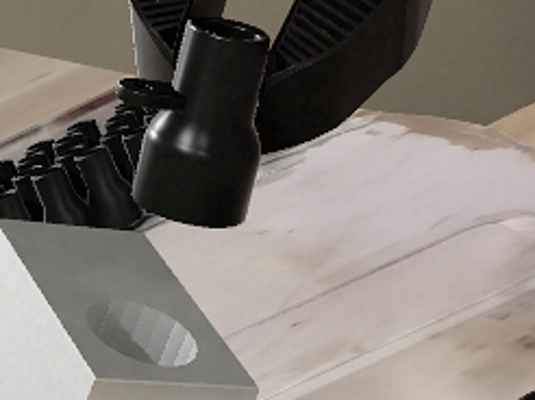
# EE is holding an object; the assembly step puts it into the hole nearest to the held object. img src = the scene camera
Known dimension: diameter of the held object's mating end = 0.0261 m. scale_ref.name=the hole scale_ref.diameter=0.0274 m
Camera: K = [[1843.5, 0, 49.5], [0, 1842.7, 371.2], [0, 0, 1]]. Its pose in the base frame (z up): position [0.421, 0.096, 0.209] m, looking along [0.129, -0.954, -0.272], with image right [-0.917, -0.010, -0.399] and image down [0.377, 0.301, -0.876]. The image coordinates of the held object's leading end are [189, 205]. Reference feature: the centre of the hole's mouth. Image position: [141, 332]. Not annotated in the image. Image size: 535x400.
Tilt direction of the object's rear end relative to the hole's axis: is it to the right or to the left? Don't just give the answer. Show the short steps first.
Leading end at [189, 205]
30 mm back along its center line: [218, 78]
If it were straight, that would be at [236, 87]
The difference has a component of 20.1 px to the left
At about 4.59 px/mm, that's 20.1 / 4.59 = 4.4 mm
Its rear end leans asin(4.4 / 30) = 8° that way, so its leading end points to the right
Answer: Left
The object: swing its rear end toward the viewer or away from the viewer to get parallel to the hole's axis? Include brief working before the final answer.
Leading end at [189, 205]
30 mm back along its center line: [218, 78]
If it were straight, that would be at [236, 87]
The difference has a component of 3.8 px away from the viewer
At about 1.55 px/mm, that's 3.8 / 1.55 = 2.5 mm
Its rear end leans asin(2.5 / 30) = 5° that way, so its leading end points toward the viewer
Answer: Toward
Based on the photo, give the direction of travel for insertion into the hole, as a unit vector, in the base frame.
[0.65, -0.22, -0.73]
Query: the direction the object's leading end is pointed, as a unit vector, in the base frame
[0.56, -0.12, -0.82]
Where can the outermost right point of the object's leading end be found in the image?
[246, 219]
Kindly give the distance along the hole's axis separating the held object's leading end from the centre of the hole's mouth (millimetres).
34.2
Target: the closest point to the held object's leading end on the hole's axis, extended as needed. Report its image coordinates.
[191, 207]
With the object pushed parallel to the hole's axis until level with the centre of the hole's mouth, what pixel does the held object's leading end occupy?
[139, 330]
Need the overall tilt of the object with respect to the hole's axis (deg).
10
